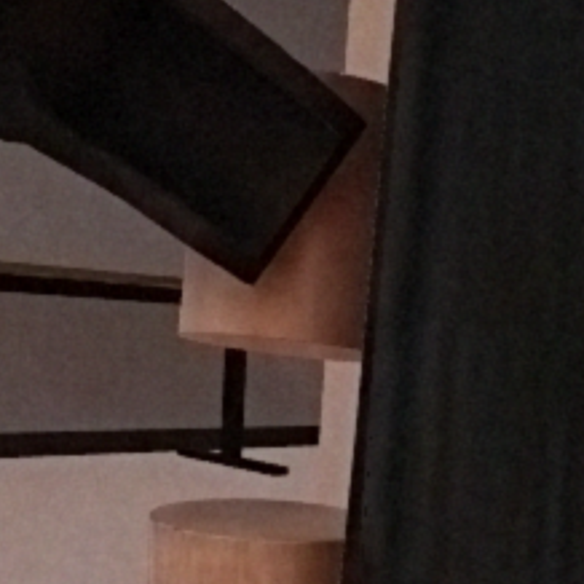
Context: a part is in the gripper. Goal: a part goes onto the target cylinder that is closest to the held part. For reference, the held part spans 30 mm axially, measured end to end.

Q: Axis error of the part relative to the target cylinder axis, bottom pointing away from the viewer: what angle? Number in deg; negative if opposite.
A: -5

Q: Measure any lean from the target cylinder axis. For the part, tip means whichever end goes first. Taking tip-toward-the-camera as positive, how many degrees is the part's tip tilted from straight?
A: 5 degrees

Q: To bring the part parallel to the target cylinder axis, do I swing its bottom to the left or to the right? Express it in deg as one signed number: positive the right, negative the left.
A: 3

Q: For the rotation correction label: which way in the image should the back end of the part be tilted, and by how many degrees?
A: Left, 3°

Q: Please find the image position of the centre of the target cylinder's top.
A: (268, 517)

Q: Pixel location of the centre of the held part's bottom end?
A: (293, 349)

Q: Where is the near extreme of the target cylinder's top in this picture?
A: (266, 540)

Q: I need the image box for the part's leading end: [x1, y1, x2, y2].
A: [178, 332, 407, 364]

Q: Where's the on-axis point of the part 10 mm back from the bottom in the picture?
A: (302, 268)

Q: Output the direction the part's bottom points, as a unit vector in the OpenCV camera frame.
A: [-0.11, 0.99, 0.06]

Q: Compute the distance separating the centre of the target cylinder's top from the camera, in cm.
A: 14.3 cm

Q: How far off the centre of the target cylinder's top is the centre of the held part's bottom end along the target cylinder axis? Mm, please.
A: 20.8 mm

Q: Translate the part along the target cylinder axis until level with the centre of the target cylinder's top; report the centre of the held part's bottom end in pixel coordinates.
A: (284, 513)
